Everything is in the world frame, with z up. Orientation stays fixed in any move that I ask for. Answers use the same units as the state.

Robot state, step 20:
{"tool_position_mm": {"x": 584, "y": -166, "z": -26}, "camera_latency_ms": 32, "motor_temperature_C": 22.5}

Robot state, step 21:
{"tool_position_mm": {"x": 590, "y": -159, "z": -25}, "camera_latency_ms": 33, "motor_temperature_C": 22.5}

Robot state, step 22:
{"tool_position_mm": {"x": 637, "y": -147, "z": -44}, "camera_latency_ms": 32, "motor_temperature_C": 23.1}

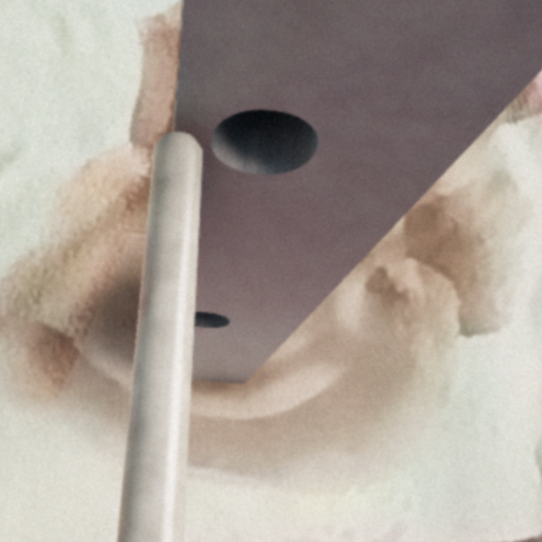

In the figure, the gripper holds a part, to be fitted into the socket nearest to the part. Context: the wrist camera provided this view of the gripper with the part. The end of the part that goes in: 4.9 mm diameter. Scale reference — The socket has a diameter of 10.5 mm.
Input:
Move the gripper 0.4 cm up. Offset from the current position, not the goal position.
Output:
{"x": 0, "y": 0, "z": 4}
